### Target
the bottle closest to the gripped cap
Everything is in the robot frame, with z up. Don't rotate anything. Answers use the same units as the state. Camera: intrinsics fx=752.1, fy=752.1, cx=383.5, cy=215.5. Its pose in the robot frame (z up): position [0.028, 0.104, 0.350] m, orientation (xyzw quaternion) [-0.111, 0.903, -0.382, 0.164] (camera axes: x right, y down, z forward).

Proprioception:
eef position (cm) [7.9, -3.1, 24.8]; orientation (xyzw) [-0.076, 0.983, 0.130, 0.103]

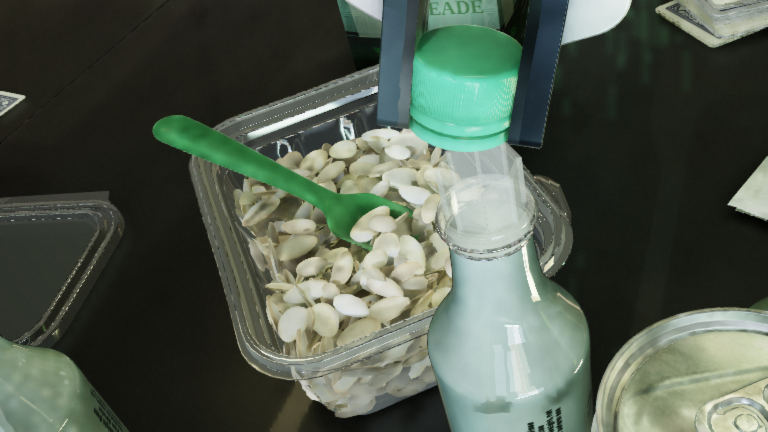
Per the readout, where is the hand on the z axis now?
24.8

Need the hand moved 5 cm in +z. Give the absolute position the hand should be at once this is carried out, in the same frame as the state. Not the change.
[7.9, -3.1, 29.8]

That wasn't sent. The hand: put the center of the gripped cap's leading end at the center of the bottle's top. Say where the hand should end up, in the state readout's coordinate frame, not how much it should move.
[7.7, -3.2, 23.4]
